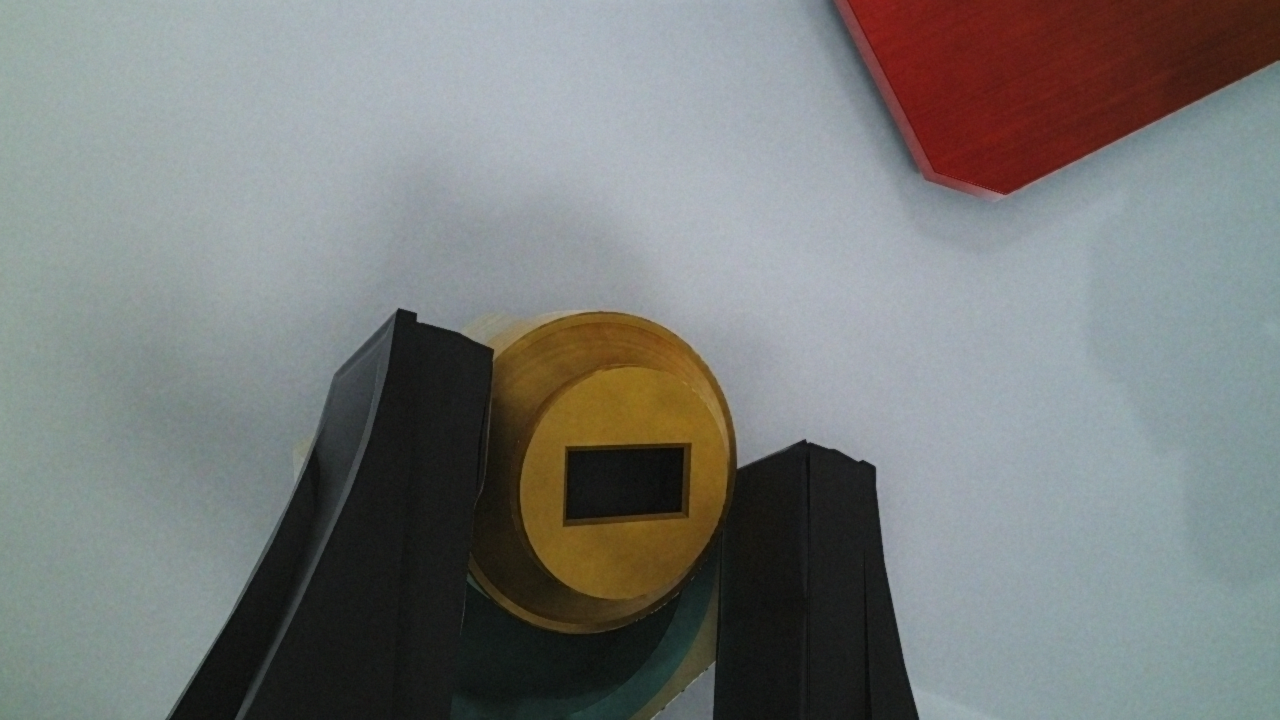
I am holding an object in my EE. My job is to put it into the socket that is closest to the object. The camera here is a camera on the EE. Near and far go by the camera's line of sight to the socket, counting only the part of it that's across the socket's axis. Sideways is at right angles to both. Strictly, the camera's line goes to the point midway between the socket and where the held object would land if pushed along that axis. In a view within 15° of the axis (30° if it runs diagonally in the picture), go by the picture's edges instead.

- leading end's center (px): (573, 463)
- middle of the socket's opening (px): (551, 569)
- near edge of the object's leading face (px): (447, 386)
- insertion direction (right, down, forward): [-0.45, -0.10, 0.89]
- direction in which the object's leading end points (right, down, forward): [-0.47, -0.06, 0.88]
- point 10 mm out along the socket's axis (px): (579, 589)
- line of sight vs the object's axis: 26.0 degrees
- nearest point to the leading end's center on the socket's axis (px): (556, 573)
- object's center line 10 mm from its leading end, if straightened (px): (603, 477)
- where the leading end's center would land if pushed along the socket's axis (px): (567, 461)
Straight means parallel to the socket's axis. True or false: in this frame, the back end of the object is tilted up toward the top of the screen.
True
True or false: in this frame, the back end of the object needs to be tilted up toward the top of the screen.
False
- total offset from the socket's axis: 16 mm
